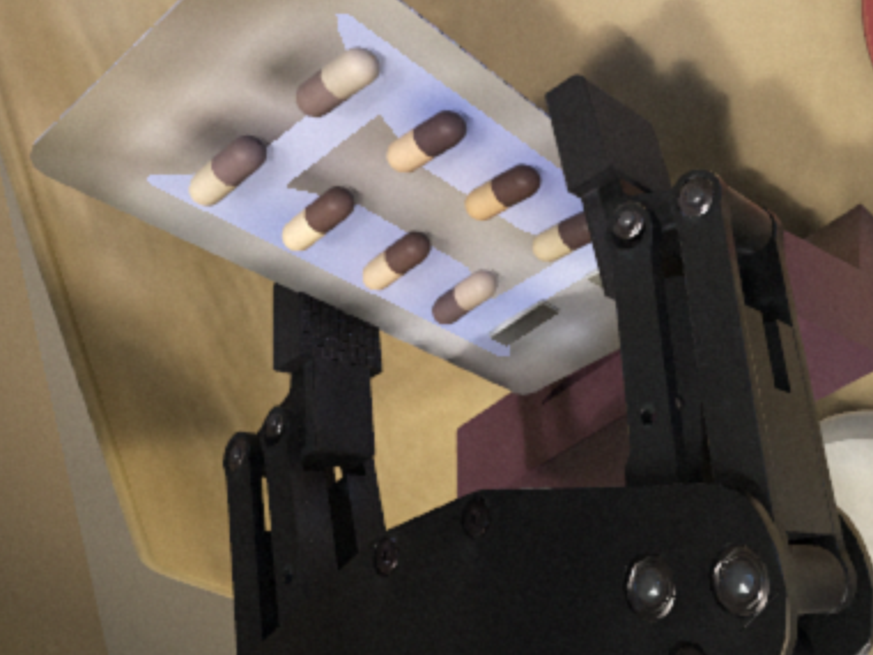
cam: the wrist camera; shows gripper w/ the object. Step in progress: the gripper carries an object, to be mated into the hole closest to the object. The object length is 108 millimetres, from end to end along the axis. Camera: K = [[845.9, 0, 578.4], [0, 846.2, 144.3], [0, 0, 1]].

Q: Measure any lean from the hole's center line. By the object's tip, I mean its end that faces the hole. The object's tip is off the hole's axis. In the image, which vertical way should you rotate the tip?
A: Up
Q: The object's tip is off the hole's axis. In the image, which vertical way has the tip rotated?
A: Down
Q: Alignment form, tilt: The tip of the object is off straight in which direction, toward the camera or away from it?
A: The tip is off straight by 7° away from the camera.
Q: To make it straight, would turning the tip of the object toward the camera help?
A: Yes
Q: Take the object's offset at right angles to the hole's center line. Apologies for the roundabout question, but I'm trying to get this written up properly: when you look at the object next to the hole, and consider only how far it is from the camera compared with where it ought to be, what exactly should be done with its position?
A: Move it farther from the camera
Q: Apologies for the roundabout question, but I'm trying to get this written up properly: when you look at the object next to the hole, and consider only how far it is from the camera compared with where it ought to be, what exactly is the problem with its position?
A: It's too close to the camera
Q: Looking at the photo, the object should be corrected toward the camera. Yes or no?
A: No
